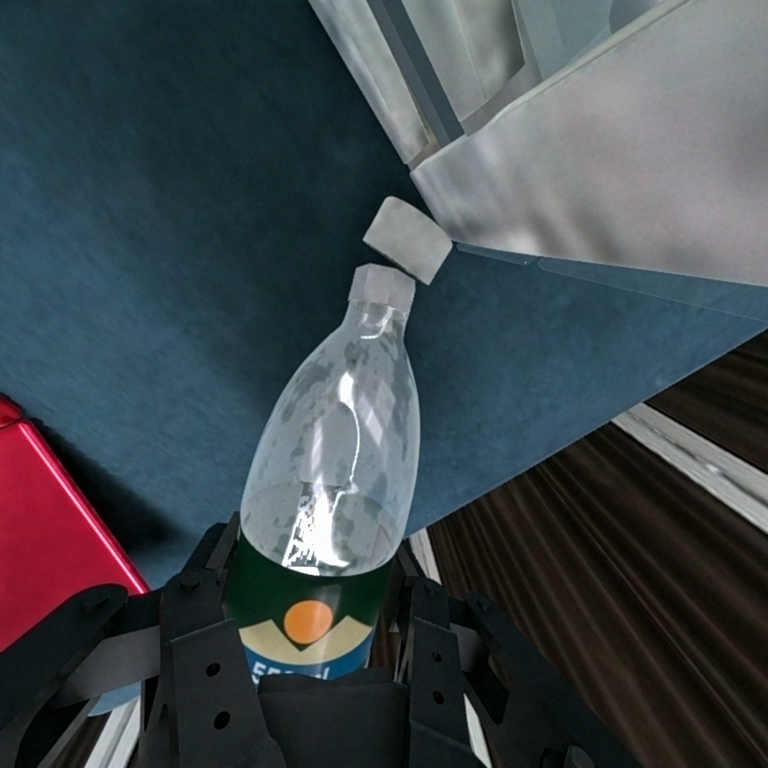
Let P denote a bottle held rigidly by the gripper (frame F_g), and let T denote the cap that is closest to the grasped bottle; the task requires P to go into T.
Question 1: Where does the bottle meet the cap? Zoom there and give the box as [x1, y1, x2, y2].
[180, 190, 510, 520]
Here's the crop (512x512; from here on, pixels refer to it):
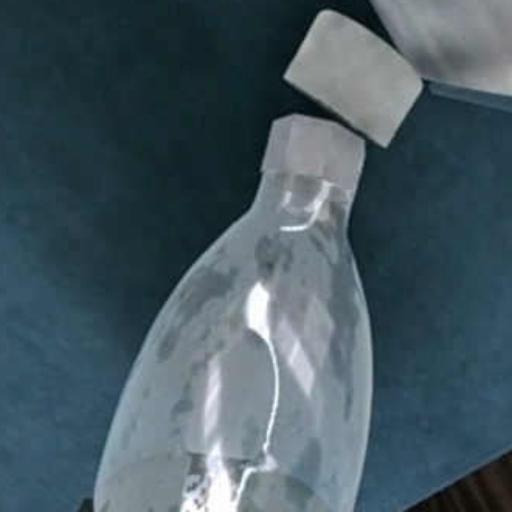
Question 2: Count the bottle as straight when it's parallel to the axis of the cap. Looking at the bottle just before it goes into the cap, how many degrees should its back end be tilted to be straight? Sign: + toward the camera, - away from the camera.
-22°
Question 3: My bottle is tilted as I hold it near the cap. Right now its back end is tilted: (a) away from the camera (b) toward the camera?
b
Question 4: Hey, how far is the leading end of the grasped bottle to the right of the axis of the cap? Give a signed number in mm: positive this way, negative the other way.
-0.1
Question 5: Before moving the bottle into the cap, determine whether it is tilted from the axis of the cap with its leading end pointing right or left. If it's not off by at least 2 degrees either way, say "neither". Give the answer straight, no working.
left
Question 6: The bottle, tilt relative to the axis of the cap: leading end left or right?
left
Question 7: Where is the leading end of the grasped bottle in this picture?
(320, 138)
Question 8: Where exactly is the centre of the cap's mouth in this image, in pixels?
(335, 113)
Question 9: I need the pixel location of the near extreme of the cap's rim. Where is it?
(336, 112)
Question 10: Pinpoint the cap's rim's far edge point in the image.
(335, 115)
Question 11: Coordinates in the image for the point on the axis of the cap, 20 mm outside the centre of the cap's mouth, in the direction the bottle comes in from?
(297, 179)
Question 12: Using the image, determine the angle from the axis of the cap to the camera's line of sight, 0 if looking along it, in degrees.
88
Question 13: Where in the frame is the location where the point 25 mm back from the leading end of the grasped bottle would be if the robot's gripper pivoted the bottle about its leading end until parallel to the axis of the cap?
(275, 215)
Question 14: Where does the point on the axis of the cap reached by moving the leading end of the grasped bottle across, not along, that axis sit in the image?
(321, 138)
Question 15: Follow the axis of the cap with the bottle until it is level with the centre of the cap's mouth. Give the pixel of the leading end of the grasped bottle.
(335, 113)
